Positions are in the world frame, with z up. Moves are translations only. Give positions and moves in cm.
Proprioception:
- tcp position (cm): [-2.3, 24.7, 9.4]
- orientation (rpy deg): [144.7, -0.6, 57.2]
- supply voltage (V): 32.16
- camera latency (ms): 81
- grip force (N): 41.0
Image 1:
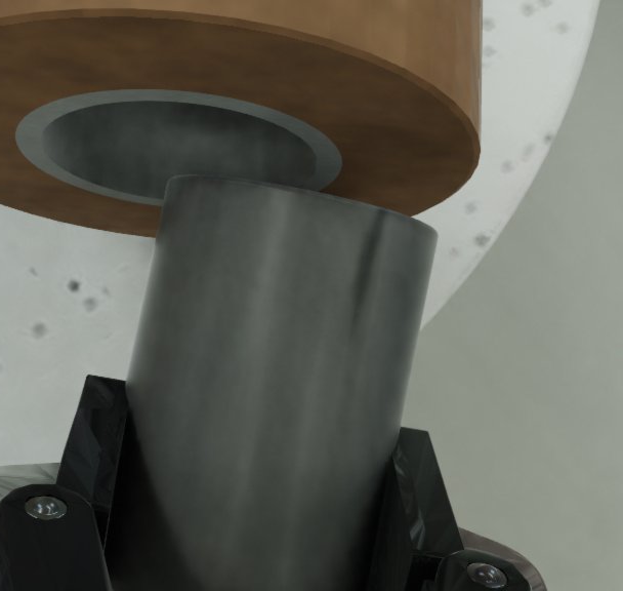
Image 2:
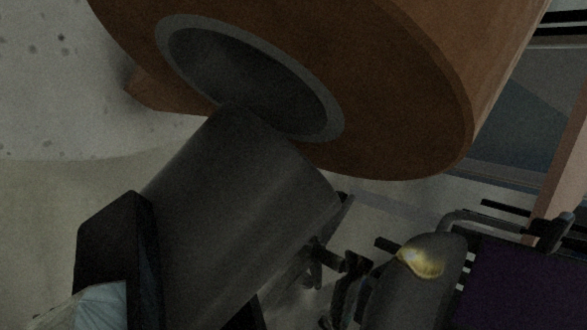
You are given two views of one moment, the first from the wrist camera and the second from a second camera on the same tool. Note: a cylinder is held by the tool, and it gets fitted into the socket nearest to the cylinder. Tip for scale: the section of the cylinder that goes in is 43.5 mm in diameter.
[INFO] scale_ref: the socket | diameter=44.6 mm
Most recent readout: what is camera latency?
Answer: 81 ms
